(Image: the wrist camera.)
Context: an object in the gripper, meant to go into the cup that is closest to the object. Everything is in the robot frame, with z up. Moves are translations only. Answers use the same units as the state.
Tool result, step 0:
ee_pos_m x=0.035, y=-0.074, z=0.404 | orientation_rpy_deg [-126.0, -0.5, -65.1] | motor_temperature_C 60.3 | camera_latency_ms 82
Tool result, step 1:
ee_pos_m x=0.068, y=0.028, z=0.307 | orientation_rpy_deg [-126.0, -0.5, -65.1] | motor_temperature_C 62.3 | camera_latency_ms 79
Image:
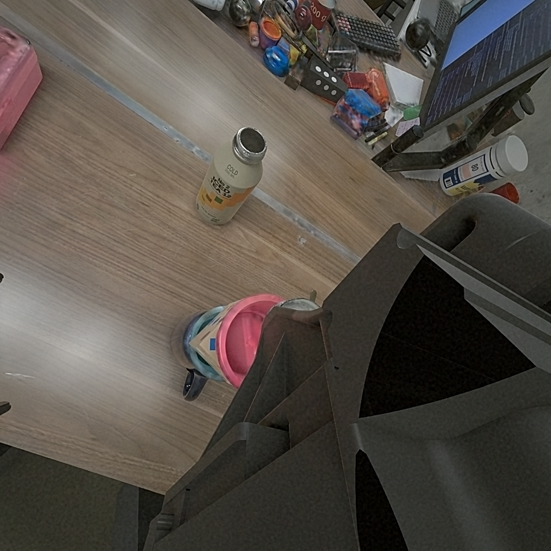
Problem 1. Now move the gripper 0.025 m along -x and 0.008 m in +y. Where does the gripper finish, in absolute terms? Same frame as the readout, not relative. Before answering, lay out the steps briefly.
Now at x=0.068, y=0.028, z=0.307
Move by x=-0.025, y=0.008, z=0.000
x: 0.068 - 0.025 = 0.043
y: 0.028 + 0.008 = 0.036
z: 0.307 + 0.000 = 0.307
Answer: x=0.043, y=0.036, z=0.307
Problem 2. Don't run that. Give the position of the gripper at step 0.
x=0.035, y=-0.074, z=0.404
